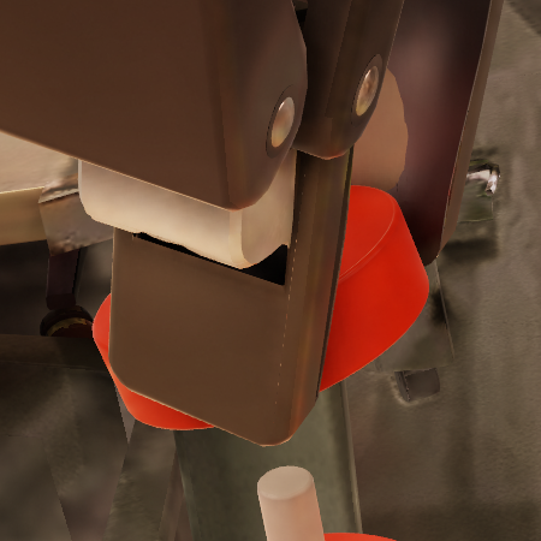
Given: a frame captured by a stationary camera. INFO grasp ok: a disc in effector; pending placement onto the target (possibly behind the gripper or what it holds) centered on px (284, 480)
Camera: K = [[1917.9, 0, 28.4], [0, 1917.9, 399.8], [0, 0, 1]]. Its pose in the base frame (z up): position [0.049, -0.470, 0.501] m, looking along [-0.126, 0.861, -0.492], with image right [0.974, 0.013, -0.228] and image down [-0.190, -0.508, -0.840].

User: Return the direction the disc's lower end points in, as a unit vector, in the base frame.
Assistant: [0.21, -0.12, -0.97]
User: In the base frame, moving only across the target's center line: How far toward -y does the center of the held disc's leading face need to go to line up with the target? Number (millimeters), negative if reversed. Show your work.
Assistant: Move to the right ≈ -2.0 mm, along [1.00, 0.00, 0.00]
Move further from the camera ≈ 3.0 mm, along [0.00, 1.00, 0.00]
y: -2.0 × 0.0 + 3.0 × 1.0 = 3.0 mm
Answer: -3.0
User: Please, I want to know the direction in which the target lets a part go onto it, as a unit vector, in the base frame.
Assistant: [0.00, 0.00, -1.00]
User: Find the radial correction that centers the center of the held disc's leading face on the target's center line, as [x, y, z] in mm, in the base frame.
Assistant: [-2.0, 3.0, 0.0]
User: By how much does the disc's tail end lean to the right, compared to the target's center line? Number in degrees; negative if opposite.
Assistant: -12
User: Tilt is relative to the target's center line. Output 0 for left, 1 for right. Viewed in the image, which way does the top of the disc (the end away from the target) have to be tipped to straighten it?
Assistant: 1
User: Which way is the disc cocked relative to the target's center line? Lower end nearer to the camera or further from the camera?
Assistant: Nearer
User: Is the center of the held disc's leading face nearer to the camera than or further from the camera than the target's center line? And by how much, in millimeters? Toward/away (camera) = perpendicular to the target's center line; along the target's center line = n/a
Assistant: Nearer, 3.0 mm
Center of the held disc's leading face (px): (275, 342)
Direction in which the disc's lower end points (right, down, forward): [0.42, 0.84, 0.35]
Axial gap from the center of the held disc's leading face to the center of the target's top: 20.6 mm
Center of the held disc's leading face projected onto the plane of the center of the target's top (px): (303, 490)
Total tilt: 14°
